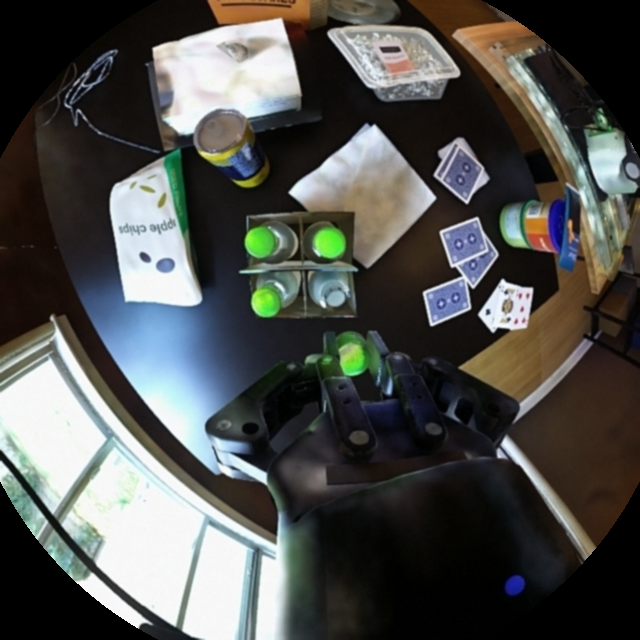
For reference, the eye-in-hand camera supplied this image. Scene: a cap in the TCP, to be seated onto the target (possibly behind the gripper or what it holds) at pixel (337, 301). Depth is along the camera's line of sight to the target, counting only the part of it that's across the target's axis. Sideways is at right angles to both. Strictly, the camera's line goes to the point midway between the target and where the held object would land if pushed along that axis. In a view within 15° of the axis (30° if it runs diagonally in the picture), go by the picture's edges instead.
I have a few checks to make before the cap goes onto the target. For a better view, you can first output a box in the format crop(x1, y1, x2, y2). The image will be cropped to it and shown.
crop(300, 260, 420, 380)
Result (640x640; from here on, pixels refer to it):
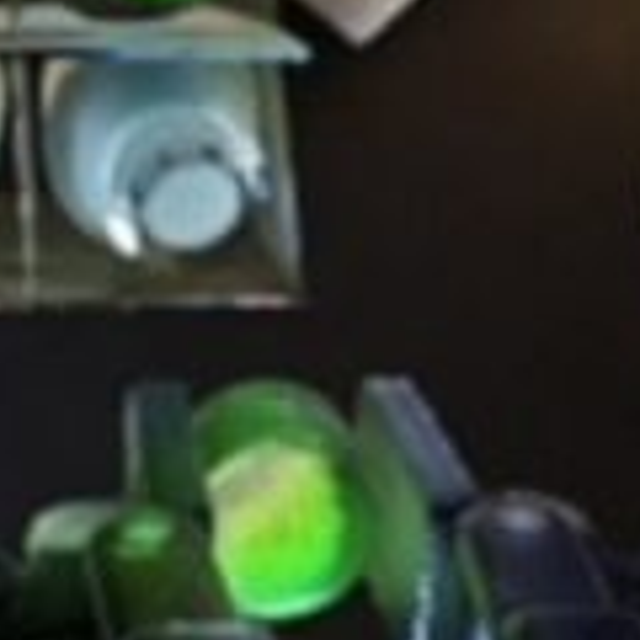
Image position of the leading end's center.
(259, 469)
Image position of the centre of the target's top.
(199, 220)
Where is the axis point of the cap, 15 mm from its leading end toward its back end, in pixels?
(280, 523)
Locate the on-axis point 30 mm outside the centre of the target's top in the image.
(225, 269)
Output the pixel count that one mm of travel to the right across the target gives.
6.4
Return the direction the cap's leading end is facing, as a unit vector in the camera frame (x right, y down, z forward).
[-0.07, -0.34, 0.94]
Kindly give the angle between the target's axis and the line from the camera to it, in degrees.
14°
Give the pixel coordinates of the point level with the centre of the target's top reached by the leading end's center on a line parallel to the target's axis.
(219, 365)
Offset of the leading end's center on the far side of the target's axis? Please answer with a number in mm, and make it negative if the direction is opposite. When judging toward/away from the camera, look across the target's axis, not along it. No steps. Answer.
23.6
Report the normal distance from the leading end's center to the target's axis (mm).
24.5 mm
